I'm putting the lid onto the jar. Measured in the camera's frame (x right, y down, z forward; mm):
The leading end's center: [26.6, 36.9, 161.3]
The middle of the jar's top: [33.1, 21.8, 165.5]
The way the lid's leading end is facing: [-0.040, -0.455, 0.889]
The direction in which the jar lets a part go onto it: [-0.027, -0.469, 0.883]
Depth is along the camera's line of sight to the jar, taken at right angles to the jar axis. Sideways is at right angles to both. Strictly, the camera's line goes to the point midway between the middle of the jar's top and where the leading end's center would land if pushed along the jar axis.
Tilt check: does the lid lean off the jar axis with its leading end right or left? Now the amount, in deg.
1° left
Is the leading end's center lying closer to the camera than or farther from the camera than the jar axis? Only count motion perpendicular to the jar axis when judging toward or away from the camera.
Farther
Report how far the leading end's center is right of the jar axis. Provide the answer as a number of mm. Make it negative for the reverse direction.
-9.9
